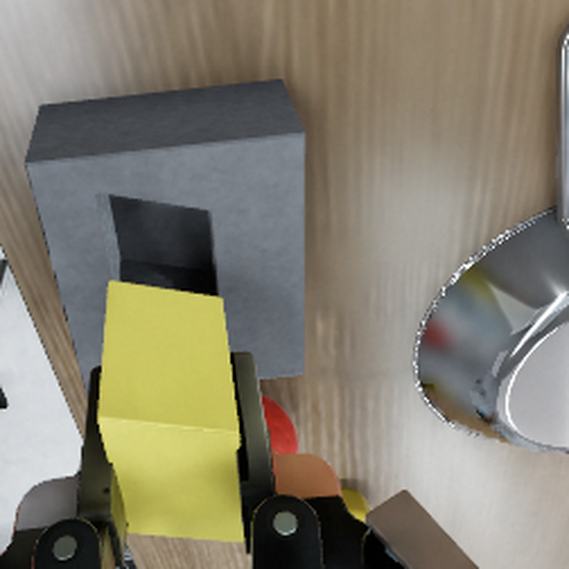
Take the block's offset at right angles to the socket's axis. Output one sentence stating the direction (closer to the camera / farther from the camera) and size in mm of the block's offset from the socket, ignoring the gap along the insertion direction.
The block is 8.1 mm farther from the camera.
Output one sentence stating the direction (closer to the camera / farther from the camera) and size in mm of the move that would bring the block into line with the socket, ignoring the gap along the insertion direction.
Move it 8.1 mm closer to the camera.
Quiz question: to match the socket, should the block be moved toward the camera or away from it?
Toward it
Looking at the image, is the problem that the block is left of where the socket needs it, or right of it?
It's right of it.
